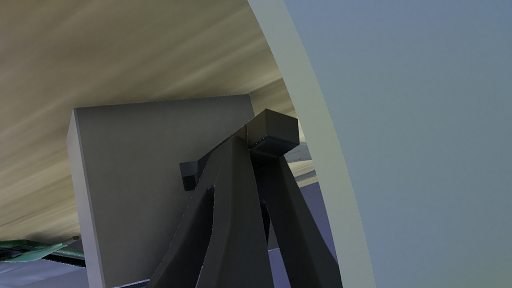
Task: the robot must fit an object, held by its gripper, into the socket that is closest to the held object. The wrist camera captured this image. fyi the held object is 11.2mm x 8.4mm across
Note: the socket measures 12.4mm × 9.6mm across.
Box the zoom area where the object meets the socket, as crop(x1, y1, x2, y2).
crop(130, 60, 290, 220)
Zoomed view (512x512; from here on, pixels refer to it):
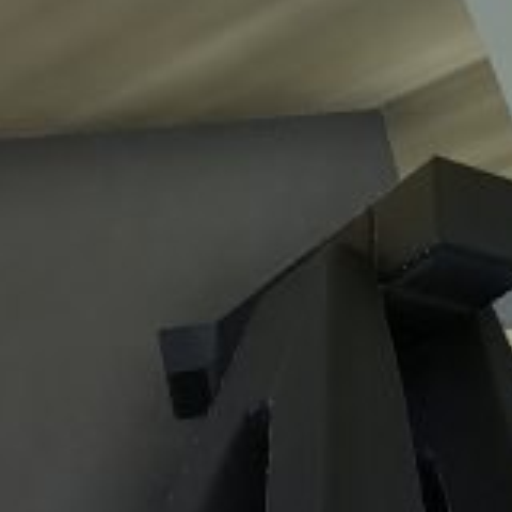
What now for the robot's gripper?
Swing the object's tail end 11.1° to the left and 7.5° toward the bottom of the picture, pivoting on its leading end. Turn it 16.8° anticlockwise, as seen from its tail end. Shift the object 2.9 mm to the left and 1.1 mm toward the top of the picture. Then guide it straight in.
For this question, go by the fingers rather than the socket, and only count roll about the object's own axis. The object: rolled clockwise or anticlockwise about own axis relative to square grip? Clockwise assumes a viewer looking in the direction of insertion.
anticlockwise
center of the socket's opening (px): (223, 366)
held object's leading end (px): (262, 369)
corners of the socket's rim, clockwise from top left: (156, 330), (268, 314), (288, 402), (175, 420)
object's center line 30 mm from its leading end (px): (432, 252)
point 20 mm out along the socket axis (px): (287, 313)
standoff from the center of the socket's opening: 4.3 mm
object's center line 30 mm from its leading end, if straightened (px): (374, 284)
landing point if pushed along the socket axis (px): (249, 379)
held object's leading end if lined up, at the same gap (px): (235, 356)
